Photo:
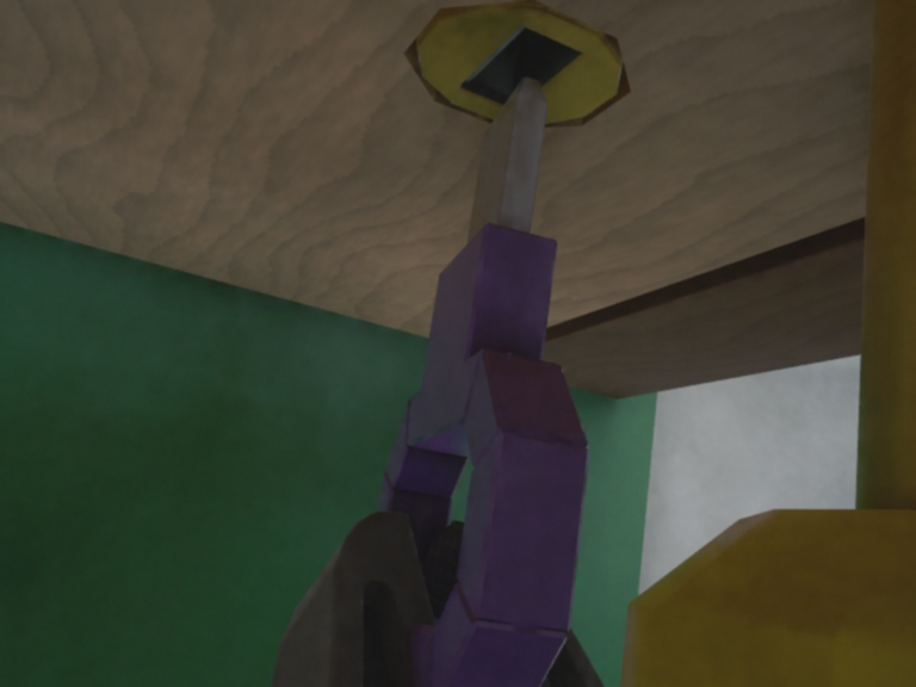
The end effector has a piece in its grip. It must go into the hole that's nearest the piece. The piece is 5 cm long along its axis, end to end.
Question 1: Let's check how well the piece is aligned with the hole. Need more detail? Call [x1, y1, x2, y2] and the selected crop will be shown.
[310, 0, 830, 520]
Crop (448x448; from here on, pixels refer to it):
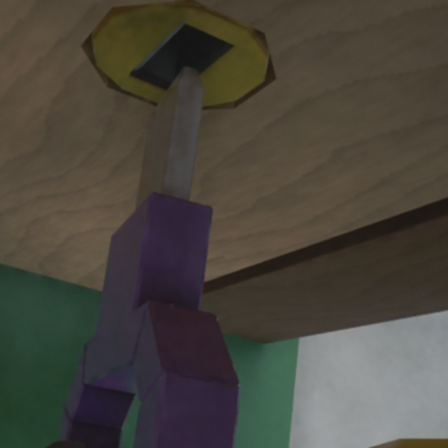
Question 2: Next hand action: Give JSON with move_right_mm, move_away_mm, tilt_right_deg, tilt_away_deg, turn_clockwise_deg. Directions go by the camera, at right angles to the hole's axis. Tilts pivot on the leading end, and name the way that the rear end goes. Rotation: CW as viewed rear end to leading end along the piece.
{"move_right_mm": -0.4, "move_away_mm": -0.2, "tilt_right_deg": -1, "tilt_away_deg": 1, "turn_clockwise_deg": 11}
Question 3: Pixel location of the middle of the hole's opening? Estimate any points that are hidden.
x=178, y=61
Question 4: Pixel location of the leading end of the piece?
x=178, y=83
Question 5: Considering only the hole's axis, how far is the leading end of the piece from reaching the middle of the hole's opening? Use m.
0.0025 m
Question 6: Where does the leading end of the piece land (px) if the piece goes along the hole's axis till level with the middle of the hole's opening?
x=182, y=62
